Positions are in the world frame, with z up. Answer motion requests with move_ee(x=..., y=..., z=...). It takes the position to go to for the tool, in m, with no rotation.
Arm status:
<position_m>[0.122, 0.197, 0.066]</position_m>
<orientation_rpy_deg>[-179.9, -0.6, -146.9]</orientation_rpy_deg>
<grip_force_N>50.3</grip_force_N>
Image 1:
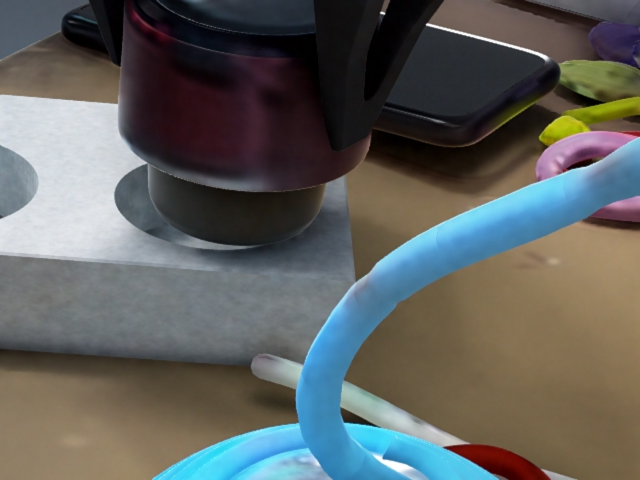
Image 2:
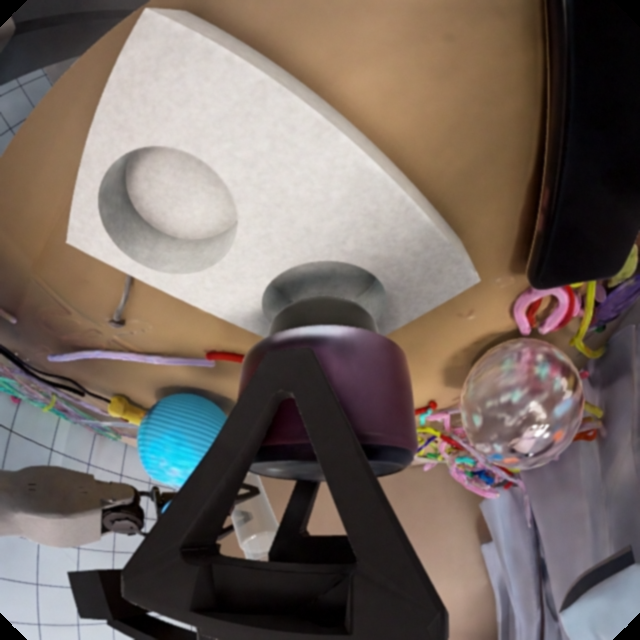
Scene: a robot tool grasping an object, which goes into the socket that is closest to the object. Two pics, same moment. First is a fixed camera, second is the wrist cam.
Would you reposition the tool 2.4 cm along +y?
move_ee(x=0.122, y=0.221, z=0.066)
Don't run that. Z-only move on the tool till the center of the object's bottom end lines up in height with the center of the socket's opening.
move_ee(x=0.122, y=0.197, z=0.063)
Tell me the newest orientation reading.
[-179.9, -0.6, -146.9]
